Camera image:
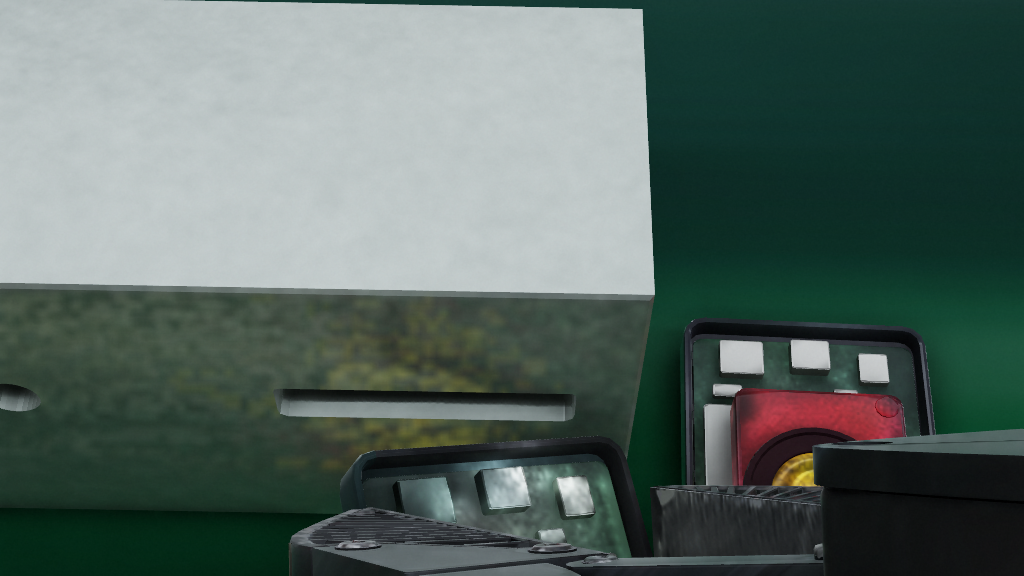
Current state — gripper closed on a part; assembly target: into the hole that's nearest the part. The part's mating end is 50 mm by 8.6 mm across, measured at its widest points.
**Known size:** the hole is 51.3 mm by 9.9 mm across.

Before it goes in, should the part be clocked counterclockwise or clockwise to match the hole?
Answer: counterclockwise
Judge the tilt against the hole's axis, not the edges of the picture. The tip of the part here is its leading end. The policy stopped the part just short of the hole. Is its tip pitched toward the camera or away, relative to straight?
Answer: Its tip is pitched toward the camera.
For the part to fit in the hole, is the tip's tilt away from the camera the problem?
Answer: No
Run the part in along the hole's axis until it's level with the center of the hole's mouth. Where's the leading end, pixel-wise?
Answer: [482, 396]
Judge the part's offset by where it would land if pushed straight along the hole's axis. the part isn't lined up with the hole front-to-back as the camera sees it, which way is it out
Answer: forward, toward the camera
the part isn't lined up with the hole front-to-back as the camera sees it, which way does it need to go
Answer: back, away from the camera
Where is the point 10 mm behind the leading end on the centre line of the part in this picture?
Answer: [494, 507]
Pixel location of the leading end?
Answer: [481, 450]
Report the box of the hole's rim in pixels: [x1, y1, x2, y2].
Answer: [272, 388, 576, 421]
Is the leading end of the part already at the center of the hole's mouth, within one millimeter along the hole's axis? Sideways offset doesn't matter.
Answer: No
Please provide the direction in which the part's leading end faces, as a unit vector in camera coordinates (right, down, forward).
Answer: [-0.23, -0.88, 0.43]
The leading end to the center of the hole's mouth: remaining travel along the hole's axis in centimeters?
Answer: 1.03 cm
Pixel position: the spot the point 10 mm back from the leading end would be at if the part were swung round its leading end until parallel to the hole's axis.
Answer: [479, 506]
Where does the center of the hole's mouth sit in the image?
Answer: [425, 405]
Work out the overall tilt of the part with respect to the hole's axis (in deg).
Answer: 16
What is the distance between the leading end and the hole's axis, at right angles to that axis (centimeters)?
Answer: 1.04
